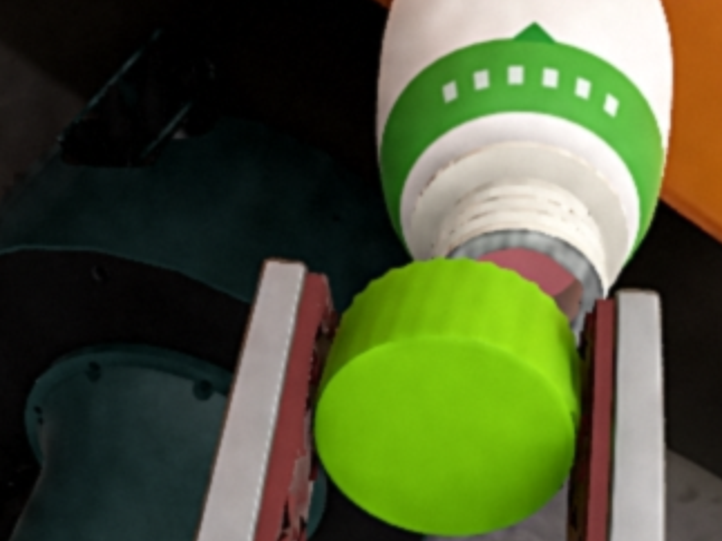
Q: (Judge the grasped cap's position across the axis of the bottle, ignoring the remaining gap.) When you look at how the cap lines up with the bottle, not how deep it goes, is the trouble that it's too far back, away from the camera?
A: No

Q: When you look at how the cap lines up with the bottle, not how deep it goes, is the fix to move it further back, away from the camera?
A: Yes

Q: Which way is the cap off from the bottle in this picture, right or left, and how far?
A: Left, 7.4 mm

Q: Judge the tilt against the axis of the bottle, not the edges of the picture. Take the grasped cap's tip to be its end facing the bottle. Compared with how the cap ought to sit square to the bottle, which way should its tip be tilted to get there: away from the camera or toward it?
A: Toward it
